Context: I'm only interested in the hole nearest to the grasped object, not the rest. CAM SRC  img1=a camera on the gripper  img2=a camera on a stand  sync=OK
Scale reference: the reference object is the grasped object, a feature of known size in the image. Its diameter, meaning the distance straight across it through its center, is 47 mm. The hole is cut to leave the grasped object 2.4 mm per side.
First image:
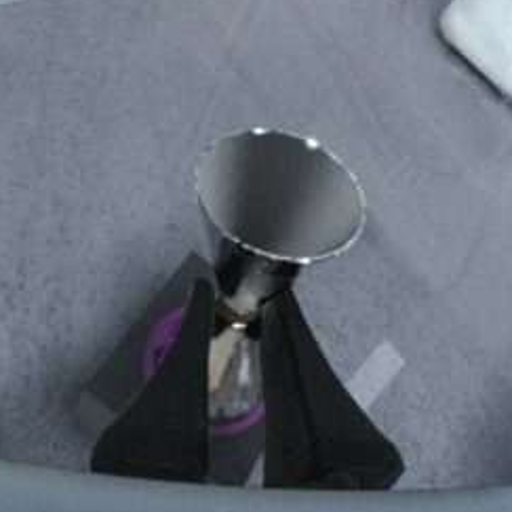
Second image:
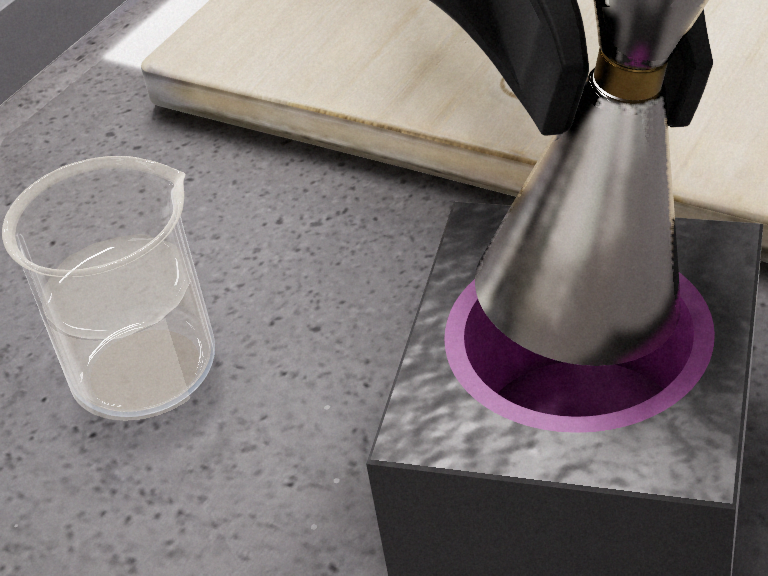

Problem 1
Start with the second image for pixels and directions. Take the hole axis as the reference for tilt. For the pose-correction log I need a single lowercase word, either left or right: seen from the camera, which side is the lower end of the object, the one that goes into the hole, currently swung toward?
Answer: left

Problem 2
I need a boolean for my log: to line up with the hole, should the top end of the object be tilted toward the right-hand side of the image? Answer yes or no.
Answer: no

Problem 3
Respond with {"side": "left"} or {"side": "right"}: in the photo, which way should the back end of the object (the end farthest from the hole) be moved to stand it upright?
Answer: {"side": "left"}

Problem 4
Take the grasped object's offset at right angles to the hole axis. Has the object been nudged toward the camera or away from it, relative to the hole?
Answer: Away from it

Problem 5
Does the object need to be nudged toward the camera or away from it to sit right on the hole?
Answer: Toward it

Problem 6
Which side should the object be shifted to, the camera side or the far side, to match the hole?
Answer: The camera side, 5.8 mm.
